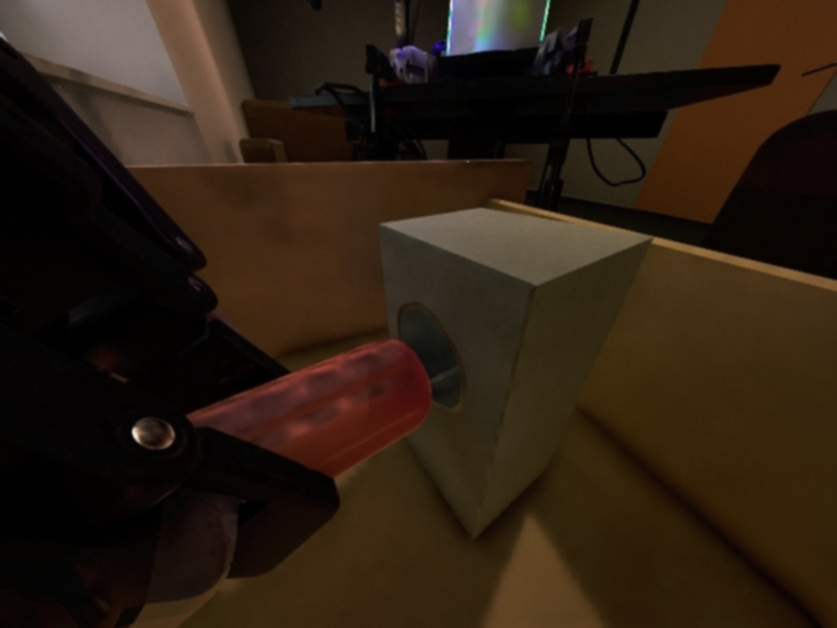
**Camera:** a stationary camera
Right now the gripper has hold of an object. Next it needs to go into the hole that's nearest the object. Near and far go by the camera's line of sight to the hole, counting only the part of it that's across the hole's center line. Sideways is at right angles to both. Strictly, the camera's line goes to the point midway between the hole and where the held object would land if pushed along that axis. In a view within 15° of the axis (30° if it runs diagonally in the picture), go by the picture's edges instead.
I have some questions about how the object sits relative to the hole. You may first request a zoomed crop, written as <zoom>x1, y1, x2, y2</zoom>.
<zoom>180, 200, 480, 500</zoom>
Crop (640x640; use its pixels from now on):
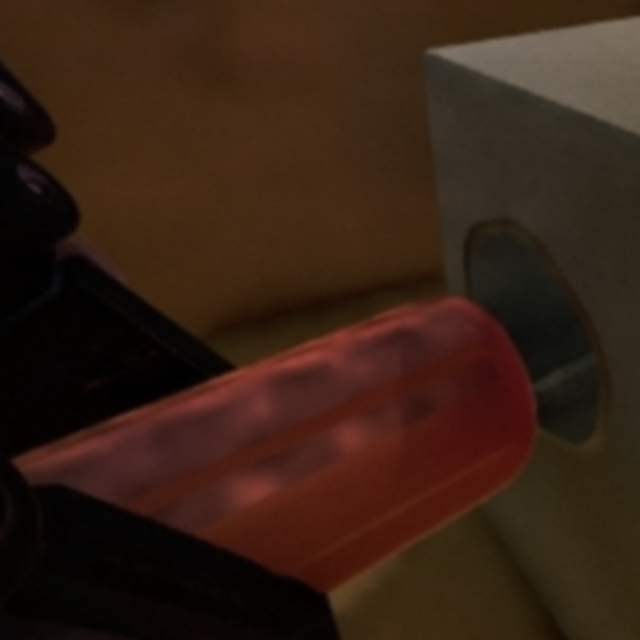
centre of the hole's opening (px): [525, 337]
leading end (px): [507, 366]
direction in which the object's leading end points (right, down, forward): [0.84, -0.31, 0.43]
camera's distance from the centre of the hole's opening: 8.2 cm
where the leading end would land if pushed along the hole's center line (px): [526, 357]
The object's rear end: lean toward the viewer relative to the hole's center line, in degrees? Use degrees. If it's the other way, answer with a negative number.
-1
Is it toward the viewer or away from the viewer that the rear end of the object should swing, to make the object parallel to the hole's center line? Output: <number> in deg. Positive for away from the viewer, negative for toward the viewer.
-1
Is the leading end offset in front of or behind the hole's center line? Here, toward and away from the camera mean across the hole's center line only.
behind
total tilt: 1°
